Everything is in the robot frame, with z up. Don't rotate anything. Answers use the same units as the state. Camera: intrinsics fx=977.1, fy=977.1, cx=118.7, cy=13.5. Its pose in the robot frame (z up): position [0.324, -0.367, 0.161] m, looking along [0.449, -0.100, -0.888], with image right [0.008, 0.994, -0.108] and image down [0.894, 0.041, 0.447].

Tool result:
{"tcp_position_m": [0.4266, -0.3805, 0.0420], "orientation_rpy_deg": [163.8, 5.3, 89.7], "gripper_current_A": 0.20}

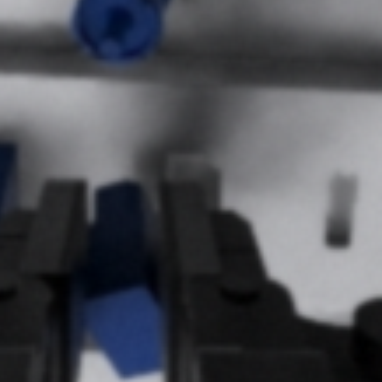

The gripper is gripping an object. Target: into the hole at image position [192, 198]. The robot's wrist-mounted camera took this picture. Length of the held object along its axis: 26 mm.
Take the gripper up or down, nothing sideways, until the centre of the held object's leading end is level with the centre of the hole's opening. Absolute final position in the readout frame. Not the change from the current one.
[0.4266, -0.3805, 0.0356]
